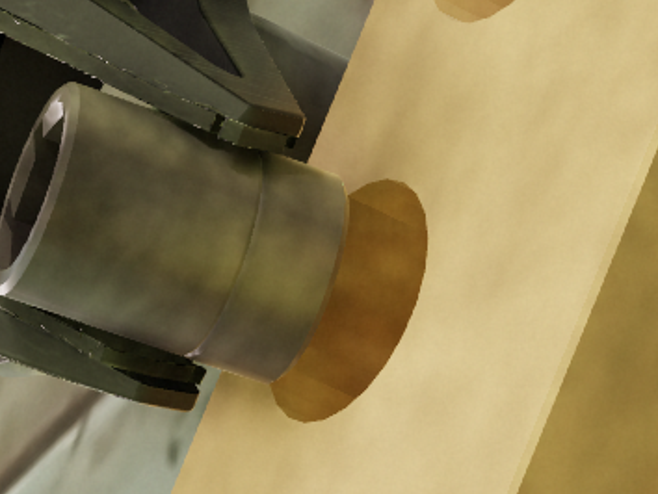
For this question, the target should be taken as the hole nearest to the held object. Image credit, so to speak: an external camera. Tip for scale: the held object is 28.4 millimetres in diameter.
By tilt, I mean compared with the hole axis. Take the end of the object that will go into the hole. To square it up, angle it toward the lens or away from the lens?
Away from the lens
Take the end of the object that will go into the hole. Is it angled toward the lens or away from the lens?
Toward the lens
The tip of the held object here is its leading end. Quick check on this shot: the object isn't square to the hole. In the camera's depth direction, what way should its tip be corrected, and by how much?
Away from the camera, 14°
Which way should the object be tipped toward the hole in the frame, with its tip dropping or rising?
dropping
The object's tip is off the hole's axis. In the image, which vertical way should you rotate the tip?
Down
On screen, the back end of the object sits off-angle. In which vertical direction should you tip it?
Up
